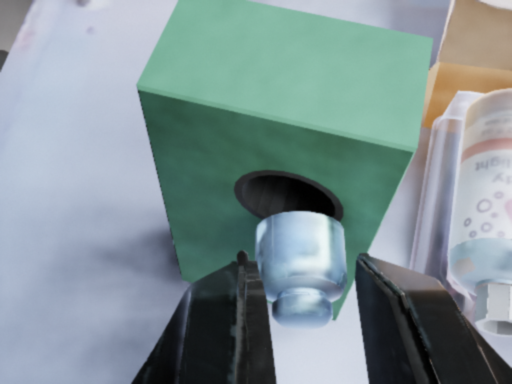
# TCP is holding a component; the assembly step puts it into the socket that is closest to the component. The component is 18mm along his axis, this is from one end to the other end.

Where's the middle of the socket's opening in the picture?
(287, 202)
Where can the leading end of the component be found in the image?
(299, 231)
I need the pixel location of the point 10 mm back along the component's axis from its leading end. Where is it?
(301, 278)
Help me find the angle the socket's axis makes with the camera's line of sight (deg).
60
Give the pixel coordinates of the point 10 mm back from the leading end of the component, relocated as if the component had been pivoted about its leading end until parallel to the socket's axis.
(287, 277)
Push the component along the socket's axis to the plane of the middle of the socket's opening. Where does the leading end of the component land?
(304, 213)
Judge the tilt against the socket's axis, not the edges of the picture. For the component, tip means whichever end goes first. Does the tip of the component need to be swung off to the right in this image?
Yes.
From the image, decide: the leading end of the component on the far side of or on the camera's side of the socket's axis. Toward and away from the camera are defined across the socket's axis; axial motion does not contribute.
Far side
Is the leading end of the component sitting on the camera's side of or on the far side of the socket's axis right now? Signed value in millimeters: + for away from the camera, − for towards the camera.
3
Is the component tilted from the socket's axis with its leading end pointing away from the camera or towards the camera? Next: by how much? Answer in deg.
2° away
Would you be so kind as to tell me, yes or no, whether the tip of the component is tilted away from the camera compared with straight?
Yes
